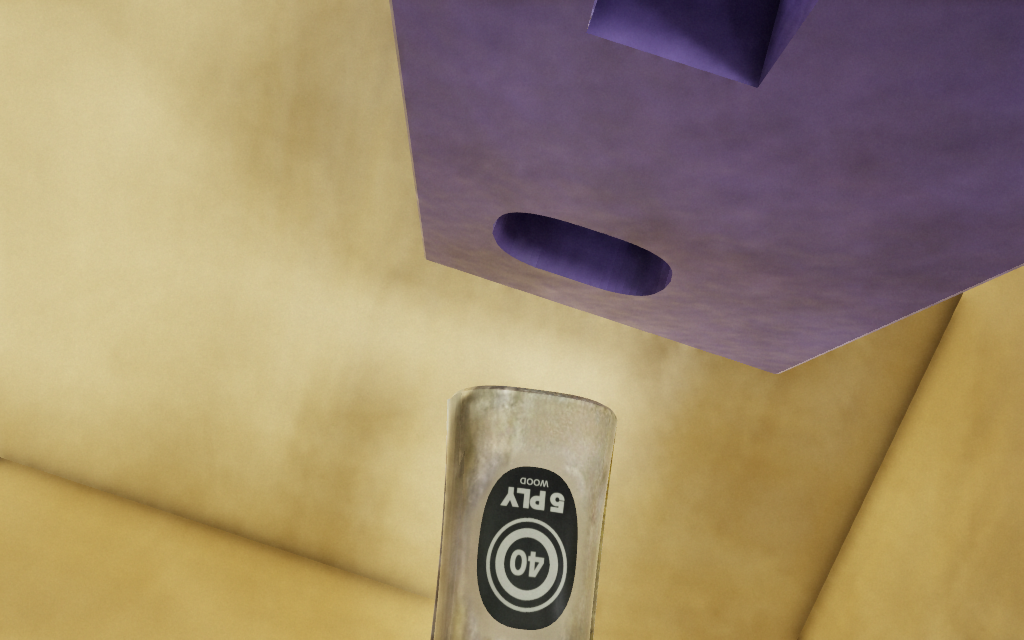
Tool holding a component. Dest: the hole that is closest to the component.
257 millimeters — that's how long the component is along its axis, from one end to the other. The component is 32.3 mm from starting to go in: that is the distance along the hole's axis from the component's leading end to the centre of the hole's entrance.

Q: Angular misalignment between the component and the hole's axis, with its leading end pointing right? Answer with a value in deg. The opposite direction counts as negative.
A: -10
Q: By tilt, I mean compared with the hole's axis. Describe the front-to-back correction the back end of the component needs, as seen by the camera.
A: Leaning away from the camera
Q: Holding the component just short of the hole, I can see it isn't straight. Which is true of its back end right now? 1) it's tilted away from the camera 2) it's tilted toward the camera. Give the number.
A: 2
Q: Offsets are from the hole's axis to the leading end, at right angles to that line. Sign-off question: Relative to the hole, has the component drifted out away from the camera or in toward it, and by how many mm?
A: Out away from the camera, 4.8 mm
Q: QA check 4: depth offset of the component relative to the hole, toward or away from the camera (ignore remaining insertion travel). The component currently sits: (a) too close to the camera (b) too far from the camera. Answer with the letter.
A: b
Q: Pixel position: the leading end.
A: (531, 411)
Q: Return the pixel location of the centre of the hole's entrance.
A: (580, 257)
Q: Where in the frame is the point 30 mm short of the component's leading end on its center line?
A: (513, 566)
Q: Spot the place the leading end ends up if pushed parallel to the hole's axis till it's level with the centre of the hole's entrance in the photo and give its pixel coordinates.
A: (577, 265)
